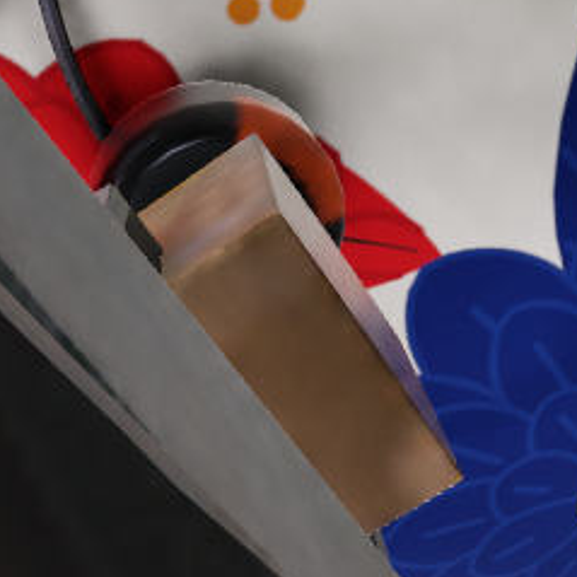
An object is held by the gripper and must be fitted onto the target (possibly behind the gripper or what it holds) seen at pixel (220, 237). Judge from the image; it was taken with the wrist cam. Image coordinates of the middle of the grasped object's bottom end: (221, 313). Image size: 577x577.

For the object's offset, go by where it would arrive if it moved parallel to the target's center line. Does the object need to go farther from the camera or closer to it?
Closer to the camera, by 10 mm.
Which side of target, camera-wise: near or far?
Far.
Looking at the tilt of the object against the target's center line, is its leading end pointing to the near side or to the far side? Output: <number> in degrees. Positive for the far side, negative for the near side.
8.8
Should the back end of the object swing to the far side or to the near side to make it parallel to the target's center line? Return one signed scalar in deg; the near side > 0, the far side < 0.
-8.8
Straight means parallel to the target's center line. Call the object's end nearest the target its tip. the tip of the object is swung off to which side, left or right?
right
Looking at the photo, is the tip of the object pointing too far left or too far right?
It's pointing too far right.
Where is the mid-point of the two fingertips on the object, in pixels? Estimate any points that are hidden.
(220, 383)
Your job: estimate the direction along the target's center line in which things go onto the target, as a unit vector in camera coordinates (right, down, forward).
[-0.07, -0.49, 0.87]
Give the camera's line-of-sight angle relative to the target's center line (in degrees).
26.9 deg
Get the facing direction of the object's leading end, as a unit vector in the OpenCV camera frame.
[0.05, -0.38, 0.93]
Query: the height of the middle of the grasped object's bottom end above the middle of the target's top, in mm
16 mm
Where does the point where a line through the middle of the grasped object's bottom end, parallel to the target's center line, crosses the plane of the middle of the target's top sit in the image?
(212, 280)
